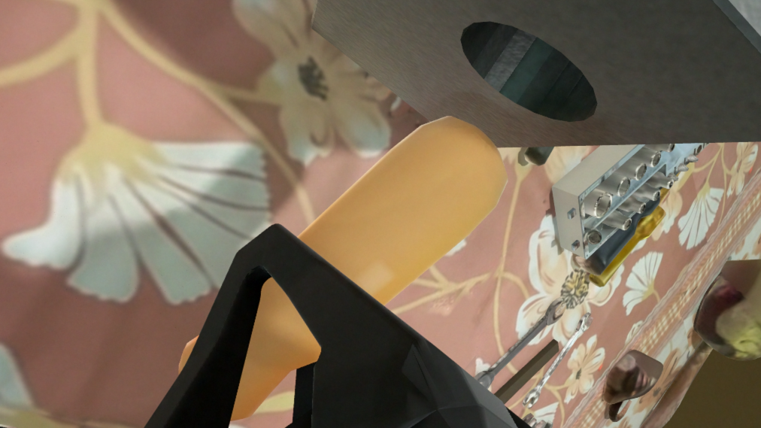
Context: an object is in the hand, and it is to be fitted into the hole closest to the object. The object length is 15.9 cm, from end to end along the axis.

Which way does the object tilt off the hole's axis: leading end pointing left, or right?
right
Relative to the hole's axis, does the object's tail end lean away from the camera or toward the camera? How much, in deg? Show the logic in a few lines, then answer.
If it were straight, the object would be seen about 75° from end-on
It's seen about 75° from end-on
Its tail end leans 75 - 75 = 0°
Answer: 0 deg
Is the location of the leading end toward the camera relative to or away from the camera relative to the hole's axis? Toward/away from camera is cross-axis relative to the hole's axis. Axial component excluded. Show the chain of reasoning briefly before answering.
Leading end at [484, 142], hole at [524, 75]
Gap along the axis ≈ 13.9 mm
Pushed straight in, it lands at [514, 97]
Its miss has a component of 24.1 px away from the camera
Scale that way ≈ 1.73 px/mm
Offset = 24.1 / 1.73 = 13.9 mm
Answer: away
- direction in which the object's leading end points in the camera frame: [0.74, -0.67, -0.01]
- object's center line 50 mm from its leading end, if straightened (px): [373, 303]
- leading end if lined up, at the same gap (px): [490, 126]
